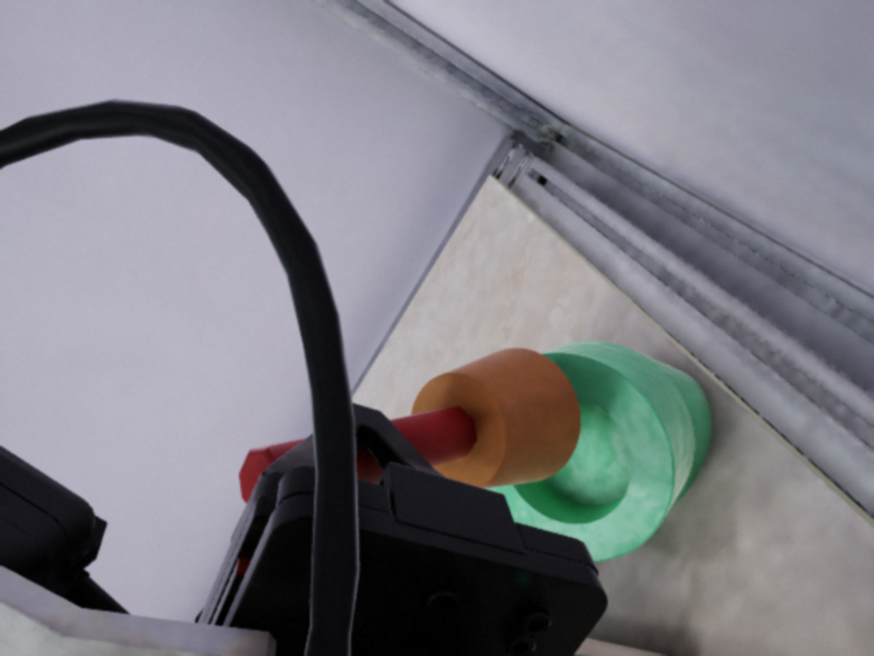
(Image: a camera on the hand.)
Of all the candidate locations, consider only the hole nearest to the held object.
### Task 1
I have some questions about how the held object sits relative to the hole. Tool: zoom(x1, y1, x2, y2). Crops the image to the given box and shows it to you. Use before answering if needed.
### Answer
zoom(340, 110, 820, 590)
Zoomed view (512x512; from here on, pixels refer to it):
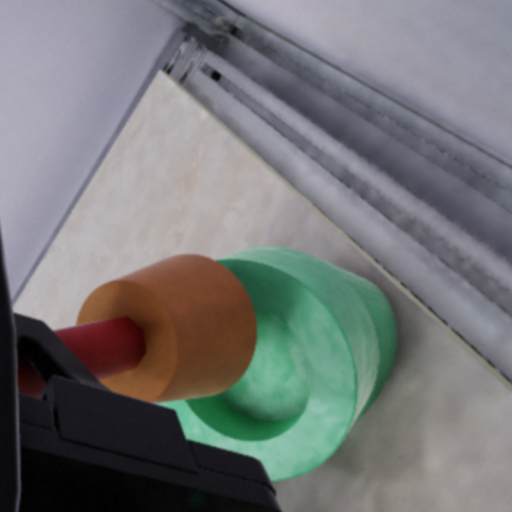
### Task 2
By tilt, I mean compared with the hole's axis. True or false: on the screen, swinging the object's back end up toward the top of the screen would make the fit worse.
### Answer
True
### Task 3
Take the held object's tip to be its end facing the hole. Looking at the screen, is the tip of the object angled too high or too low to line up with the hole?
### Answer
Too low
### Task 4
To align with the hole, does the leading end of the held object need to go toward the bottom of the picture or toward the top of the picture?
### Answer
down
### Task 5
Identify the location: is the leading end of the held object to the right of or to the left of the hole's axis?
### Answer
left
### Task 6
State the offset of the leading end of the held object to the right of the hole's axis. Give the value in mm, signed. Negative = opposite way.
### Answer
-14
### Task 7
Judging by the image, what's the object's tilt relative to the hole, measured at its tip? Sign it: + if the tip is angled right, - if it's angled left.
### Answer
4.7°
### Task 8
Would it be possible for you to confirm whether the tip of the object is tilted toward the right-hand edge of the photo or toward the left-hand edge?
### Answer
It is tilted toward the right-hand edge.
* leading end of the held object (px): [189, 325]
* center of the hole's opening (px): [238, 371]
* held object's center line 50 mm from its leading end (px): [126, 342]
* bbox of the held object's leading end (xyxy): [130, 253, 257, 396]
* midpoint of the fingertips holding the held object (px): [8, 356]
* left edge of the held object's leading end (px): [130, 315]
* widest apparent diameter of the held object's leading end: 145 px
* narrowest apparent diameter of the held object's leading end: 124 px
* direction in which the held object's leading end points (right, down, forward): [0.59, -0.02, 0.80]
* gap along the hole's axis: 25 mm
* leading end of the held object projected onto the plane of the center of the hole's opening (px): [211, 313]
